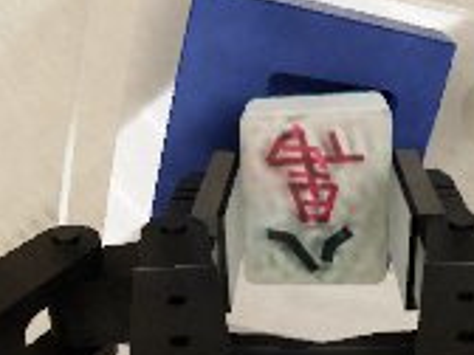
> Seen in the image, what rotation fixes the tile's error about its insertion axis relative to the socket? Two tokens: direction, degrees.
clockwise 14
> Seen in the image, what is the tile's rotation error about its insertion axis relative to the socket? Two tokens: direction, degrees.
anticlockwise 14
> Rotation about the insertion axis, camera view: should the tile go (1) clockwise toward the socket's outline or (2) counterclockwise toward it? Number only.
1
